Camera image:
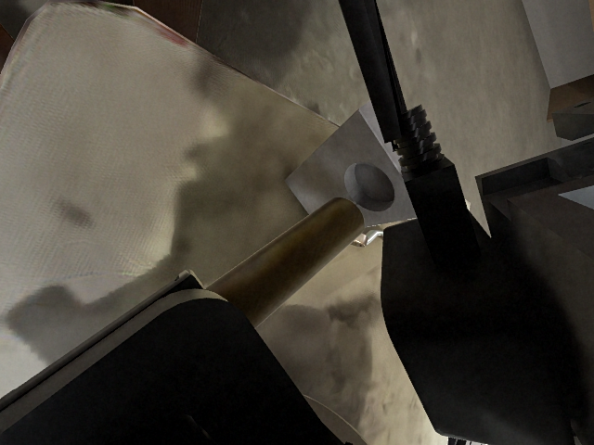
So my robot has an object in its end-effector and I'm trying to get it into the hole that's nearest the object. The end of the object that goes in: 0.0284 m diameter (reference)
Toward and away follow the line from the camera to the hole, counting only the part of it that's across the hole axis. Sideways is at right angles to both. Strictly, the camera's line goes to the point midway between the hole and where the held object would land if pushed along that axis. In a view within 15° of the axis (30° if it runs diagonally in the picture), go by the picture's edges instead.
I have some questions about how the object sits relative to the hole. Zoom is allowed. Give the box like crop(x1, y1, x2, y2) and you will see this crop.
crop(220, 120, 460, 360)
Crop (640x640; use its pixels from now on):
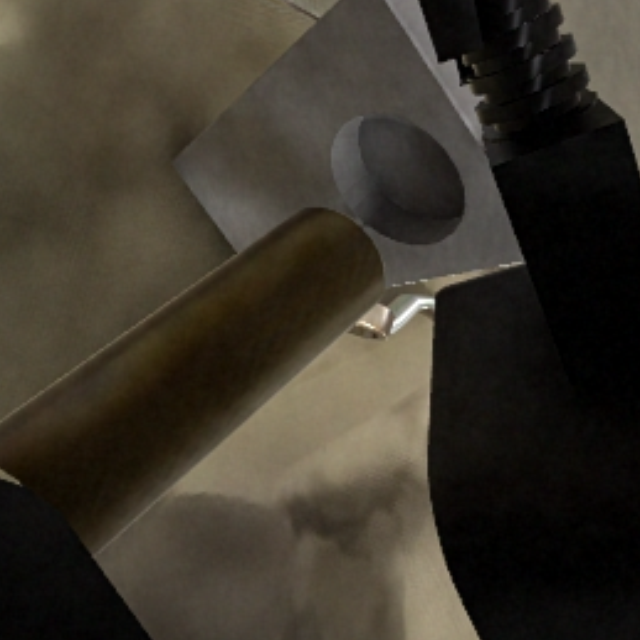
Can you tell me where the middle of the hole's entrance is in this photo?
[392, 183]
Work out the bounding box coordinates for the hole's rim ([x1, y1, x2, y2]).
[330, 113, 465, 245]
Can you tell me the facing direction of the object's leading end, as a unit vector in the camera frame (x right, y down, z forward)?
[0.73, -0.51, 0.46]
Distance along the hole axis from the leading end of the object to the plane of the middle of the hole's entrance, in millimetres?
10.5 mm
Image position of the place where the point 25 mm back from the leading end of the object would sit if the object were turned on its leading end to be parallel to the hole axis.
[270, 320]
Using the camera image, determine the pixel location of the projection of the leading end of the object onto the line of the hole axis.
[363, 209]
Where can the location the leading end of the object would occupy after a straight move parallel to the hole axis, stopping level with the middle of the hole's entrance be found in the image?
[366, 230]
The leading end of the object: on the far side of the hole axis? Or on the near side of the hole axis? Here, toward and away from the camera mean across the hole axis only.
Far side
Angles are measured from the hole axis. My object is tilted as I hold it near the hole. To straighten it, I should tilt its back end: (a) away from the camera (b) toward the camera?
a
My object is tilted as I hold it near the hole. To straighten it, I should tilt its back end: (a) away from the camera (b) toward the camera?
a
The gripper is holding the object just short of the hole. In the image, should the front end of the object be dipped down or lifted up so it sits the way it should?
up
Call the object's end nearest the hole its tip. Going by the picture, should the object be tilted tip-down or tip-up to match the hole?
tip-up
